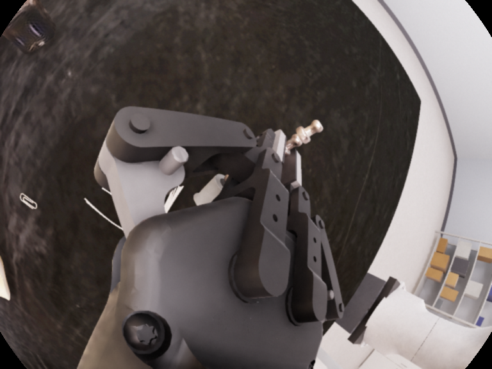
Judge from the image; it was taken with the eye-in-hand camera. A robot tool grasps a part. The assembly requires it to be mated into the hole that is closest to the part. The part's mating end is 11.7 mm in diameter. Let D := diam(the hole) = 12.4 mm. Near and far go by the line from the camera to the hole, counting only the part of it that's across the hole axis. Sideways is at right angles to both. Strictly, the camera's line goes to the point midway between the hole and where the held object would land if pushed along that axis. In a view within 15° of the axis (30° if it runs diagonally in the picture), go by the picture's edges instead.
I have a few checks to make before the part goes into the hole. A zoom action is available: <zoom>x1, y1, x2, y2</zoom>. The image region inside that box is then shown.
<zoom>180, 130, 280, 230</zoom>
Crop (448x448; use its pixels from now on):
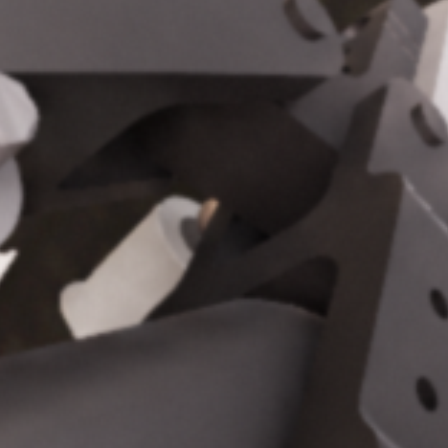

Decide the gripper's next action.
Tilt the part's back end 9° up in the image and 7° away from the camera, pivoting on its leading end. Then slide it straight in.
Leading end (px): [216, 235]
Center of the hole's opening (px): [206, 243]
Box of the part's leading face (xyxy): [192, 206, 239, 265]
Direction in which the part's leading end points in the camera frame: [-0.75, 0.46, 0.48]
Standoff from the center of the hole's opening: 2.4 mm
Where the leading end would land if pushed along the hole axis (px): [207, 243]
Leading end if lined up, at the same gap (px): [215, 235]
